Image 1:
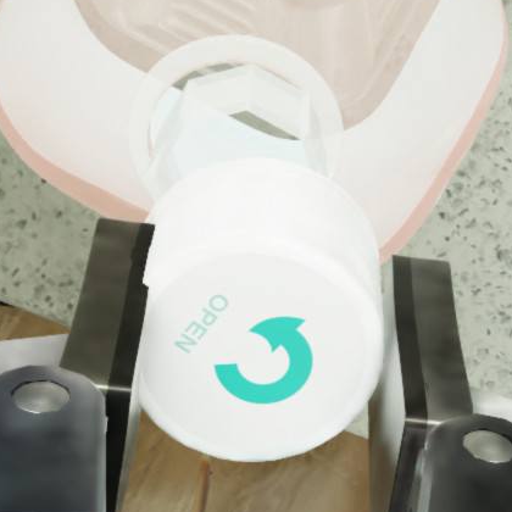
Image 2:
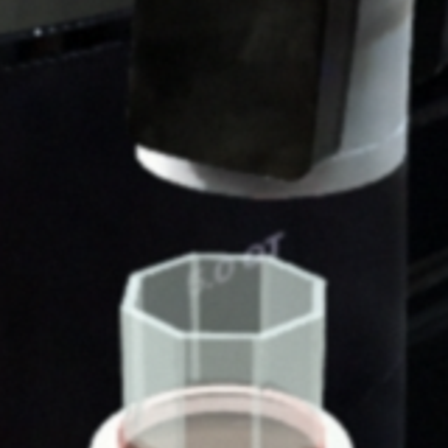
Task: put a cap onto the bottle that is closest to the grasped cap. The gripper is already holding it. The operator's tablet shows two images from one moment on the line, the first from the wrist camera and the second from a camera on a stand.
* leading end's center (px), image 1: (258, 266)
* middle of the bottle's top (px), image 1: (238, 187)
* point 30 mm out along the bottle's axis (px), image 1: (226, 279)
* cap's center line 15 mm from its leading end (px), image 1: (254, 320)
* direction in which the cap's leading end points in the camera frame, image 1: [-0.06, -0.36, 0.93]
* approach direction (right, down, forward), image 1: [-0.06, -0.34, 0.94]
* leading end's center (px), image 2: (269, 149)
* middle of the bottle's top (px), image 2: (225, 294)
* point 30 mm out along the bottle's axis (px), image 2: (226, 46)
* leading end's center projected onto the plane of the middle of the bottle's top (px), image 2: (267, 287)
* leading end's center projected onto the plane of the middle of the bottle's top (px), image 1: (262, 214)
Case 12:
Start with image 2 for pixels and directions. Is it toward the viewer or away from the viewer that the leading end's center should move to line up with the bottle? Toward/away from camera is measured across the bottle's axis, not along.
toward
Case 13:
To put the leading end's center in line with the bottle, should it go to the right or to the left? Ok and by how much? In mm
left, 4.9 mm
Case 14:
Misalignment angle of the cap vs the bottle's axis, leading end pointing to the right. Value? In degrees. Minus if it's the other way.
-1
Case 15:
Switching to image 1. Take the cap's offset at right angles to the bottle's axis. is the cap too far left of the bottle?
no
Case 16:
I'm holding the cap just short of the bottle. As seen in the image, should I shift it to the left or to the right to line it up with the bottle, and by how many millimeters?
To the left, 3.7 mm
